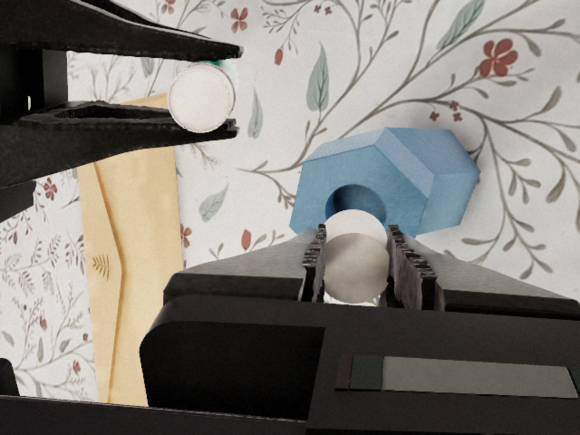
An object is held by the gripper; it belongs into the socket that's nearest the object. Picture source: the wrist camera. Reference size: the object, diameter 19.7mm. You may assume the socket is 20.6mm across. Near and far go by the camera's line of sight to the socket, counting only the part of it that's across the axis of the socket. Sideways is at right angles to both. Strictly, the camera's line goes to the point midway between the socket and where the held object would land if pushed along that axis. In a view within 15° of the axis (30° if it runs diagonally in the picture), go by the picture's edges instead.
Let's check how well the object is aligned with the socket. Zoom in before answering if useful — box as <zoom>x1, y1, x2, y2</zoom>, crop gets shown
<zoom>290, 150, 470, 330</zoom>
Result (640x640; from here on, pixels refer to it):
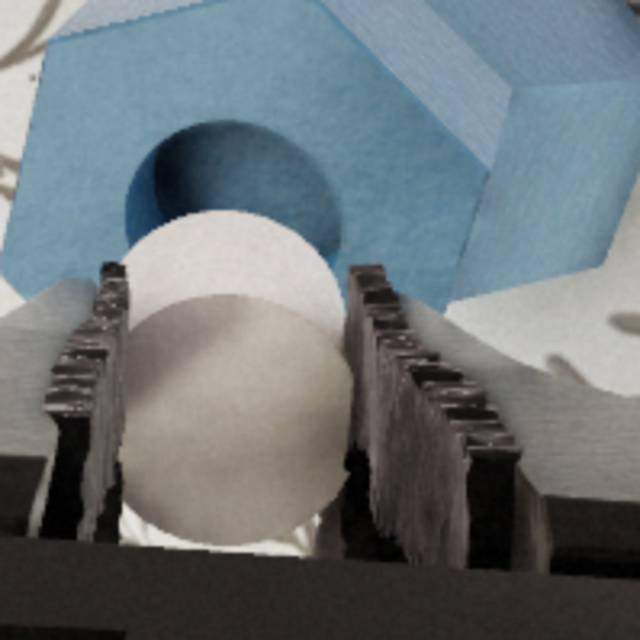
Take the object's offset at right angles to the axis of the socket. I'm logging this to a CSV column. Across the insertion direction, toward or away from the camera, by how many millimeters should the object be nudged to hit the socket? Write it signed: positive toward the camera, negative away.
-4
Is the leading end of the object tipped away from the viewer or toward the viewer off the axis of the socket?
Away
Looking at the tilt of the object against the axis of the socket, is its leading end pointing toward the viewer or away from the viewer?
Away
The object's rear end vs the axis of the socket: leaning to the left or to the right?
Right
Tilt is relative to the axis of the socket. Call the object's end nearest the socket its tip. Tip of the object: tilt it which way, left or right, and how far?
9° to the right
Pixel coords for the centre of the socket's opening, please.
[231, 225]
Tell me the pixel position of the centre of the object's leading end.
[222, 327]
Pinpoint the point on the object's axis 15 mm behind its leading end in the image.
[224, 395]
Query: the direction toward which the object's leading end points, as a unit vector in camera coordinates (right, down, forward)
[0.09, -0.30, 0.95]
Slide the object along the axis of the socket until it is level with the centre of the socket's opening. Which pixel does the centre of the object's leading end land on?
[281, 210]
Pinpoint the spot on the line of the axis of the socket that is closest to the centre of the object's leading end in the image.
[165, 344]
